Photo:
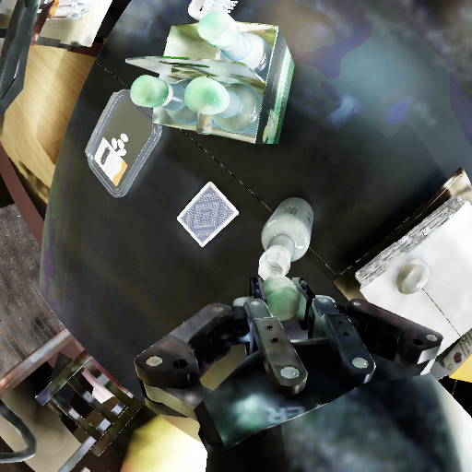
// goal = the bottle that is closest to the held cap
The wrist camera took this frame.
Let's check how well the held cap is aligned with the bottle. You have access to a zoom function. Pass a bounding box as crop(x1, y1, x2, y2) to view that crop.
crop(230, 240, 330, 340)
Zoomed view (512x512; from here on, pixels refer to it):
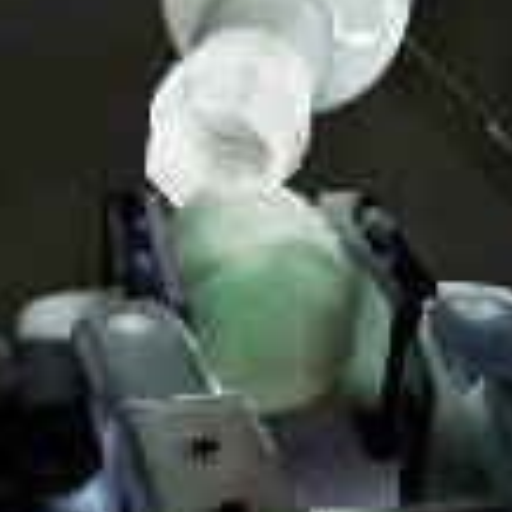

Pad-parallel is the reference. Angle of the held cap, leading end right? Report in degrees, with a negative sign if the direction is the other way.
-1

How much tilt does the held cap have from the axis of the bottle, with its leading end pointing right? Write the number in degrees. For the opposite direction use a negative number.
-18

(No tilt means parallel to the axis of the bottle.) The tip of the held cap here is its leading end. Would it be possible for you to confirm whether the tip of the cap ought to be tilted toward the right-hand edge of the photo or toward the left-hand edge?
It ought to be tilted toward the right-hand edge.

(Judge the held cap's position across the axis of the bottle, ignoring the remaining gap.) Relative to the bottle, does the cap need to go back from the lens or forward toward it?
Forward toward the lens, 6.2 mm.

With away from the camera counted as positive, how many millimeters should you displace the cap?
-6.2 mm

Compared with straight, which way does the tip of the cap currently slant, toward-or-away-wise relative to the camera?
Away from the camera

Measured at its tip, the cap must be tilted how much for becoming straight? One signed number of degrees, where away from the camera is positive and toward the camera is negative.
-14°

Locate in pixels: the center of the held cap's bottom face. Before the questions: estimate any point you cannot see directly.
(239,263)

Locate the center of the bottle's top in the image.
(213,162)

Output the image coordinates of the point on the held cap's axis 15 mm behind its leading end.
(260,314)

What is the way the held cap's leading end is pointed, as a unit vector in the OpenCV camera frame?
[-0.02, -0.22, 0.98]

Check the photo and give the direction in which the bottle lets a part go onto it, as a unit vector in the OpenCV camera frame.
[0.33, -0.34, 0.88]

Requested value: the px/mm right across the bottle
6.9

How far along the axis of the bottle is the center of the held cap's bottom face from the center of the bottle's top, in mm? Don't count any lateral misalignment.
12.4 mm

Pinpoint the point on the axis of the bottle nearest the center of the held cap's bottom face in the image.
(194,205)

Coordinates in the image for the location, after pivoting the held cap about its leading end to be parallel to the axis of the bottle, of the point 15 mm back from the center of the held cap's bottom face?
(216,327)

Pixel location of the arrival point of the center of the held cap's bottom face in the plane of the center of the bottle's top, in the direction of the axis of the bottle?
(256,217)

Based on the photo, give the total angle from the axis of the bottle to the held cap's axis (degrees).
22
